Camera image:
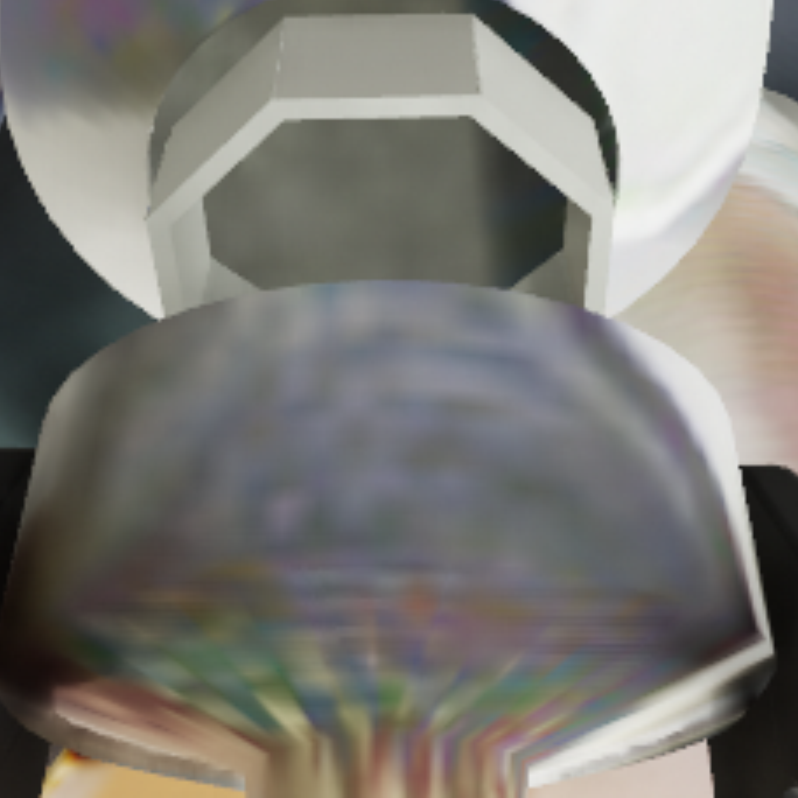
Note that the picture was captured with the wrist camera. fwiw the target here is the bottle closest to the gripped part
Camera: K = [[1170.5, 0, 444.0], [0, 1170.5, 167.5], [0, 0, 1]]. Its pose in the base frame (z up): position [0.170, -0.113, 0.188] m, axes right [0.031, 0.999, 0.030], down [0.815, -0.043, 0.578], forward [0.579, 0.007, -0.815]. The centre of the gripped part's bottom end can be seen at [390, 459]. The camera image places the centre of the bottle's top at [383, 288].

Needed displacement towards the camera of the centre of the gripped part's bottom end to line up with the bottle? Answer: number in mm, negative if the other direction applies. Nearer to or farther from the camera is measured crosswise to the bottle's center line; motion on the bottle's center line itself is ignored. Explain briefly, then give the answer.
Leading end at [390, 459], bottle at [383, 288]
Gap along the axis ≈ 14.3 mm
Pushed straight on, it lands at [392, 288]
Its miss has a component of 0.5 px further from the camera
Scale that way ≈ 11.54 px/mm
Offset = 0.5 / 11.54 = 0.0 mm
So: 0.0
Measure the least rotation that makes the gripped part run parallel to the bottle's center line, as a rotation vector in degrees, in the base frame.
[-1, -14, 0]
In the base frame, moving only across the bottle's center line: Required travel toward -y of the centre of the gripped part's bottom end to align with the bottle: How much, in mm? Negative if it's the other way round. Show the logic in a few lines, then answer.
Move to the right ≈ -0.5 mm, along [0.07, 1.00, 0.00]
Move further from the camera ≈ 0.0 mm, along [1.00, -0.07, 0.00]
y: -0.5 × 1.0 + 0.0 × -0.07 = -0.5 mm
So: 0.5
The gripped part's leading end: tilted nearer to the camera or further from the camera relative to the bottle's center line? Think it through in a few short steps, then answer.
Leading end at [390, 459]
10 mm back along its center line: [388, 644]
If it were straight, that would be at [389, 620]
The difference has a component of 29.7 px further from the camera
At about 11.9 px/mm, that's 29.7 / 11.9 = 2.5 mm
Its tail end leans asin(2.5 / 10) = 14° that way, so its leading end points nearer to the camera
So: Nearer
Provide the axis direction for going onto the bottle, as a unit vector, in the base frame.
[0.00, 0.00, -1.00]
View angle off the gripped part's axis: 64°
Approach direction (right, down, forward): [-0.03, -0.58, 0.82]
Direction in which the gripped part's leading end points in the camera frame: [-0.02, -0.76, 0.65]
